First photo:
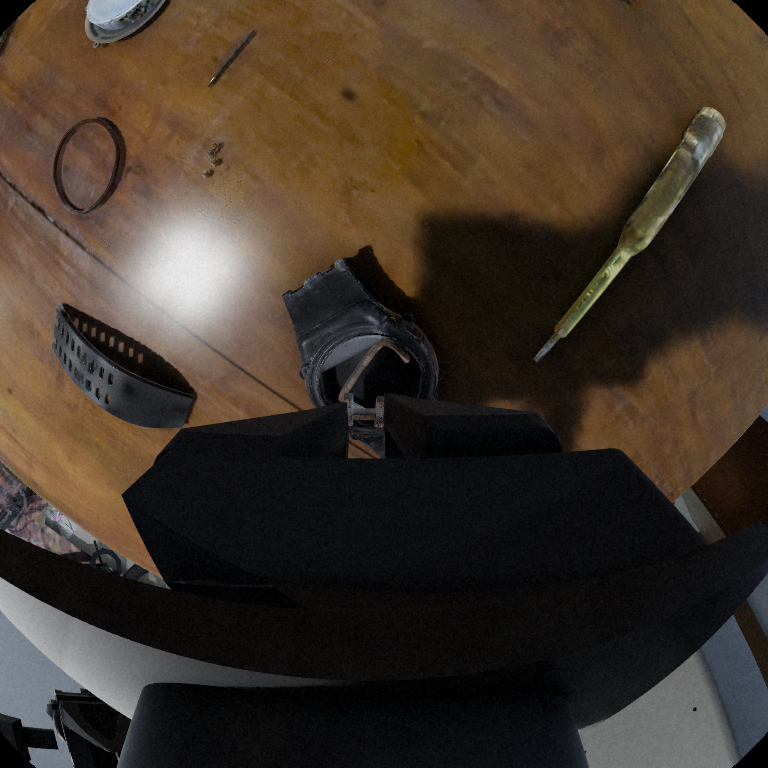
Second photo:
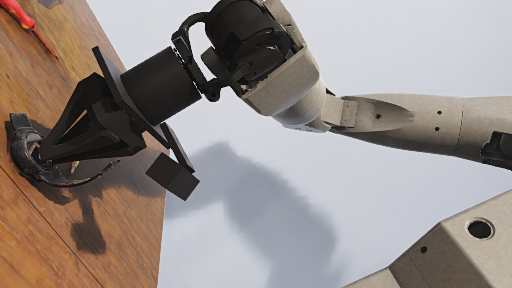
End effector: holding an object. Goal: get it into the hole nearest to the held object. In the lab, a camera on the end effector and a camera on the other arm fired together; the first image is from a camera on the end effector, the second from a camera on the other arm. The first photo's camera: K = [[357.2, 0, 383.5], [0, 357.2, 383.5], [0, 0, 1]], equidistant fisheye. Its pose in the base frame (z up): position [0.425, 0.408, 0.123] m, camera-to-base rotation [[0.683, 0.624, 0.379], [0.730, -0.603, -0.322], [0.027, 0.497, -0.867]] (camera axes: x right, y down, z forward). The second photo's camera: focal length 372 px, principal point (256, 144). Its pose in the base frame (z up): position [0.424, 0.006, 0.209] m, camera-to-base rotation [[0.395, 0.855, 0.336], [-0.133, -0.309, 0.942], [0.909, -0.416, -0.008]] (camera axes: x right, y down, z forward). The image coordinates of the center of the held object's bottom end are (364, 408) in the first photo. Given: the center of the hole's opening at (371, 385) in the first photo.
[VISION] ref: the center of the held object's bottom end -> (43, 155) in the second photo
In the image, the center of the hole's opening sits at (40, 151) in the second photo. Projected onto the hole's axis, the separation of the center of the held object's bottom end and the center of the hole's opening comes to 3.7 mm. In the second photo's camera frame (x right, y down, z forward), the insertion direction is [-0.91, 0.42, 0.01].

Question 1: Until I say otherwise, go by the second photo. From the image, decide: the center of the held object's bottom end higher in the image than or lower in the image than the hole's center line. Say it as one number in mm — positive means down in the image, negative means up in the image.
+4
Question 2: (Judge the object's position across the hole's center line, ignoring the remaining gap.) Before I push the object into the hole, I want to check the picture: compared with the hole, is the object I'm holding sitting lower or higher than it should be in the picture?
lower
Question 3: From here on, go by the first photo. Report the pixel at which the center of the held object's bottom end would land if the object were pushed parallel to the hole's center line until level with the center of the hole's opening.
(364, 402)
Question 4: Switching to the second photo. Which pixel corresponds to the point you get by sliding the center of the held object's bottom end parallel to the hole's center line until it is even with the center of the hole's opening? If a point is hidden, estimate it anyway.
(40, 156)
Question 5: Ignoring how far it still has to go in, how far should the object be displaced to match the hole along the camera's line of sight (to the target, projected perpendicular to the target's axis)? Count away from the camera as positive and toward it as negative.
+6 mm
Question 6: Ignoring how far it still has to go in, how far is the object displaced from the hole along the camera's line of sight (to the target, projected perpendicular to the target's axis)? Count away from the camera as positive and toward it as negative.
-6 mm
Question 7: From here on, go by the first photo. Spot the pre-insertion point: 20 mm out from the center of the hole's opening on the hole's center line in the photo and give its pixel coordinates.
(370, 419)
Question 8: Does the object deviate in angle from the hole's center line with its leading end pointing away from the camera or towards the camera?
towards
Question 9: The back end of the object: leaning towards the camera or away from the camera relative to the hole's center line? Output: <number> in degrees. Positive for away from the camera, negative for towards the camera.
+6.9
